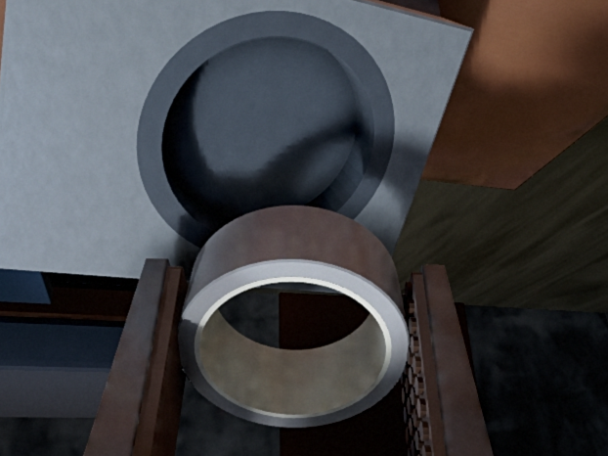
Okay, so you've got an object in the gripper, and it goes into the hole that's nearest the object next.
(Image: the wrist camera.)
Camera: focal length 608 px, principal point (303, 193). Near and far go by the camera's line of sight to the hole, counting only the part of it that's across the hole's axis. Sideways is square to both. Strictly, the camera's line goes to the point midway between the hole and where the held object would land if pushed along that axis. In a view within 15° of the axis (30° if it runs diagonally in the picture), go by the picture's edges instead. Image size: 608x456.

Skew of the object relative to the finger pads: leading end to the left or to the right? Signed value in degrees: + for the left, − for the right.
0
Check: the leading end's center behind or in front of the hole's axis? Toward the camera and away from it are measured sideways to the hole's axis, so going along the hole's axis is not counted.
Behind
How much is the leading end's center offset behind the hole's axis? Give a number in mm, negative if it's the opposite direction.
28
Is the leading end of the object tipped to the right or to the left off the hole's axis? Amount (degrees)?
18 degrees right
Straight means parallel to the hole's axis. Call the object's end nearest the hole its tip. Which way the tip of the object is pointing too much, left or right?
It points too much to the right.
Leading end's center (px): (294, 291)
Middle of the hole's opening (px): (272, 146)
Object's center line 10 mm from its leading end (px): (293, 323)
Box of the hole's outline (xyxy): [162, 36, 374, 241]
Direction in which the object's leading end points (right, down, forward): [0.01, -0.53, 0.85]
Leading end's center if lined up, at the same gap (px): (285, 166)
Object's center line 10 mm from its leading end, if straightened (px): (307, 318)
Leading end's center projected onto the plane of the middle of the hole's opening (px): (282, 265)
